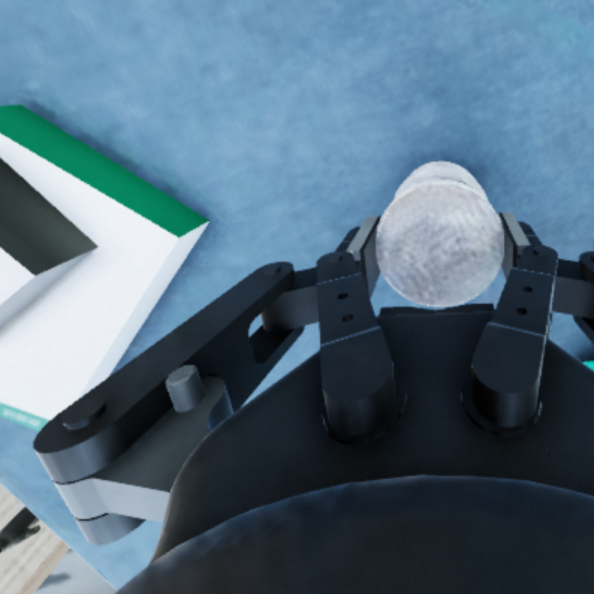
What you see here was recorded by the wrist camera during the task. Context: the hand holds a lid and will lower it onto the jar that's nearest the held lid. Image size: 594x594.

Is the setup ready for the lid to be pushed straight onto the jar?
Not yet. Swing the lid's tail end 8° further from the camera, pivoting on its leading end. Then slide it straight on.
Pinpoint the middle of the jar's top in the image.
[440, 220]
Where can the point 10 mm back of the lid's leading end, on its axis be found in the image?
[440, 246]
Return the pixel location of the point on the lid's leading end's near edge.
[441, 179]
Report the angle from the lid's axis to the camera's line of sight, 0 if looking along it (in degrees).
19°
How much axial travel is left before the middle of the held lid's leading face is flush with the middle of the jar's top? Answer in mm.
21.4 mm
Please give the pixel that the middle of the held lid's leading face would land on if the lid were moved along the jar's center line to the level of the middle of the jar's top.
[441, 220]
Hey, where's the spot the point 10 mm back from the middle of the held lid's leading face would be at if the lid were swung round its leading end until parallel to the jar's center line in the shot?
[440, 249]
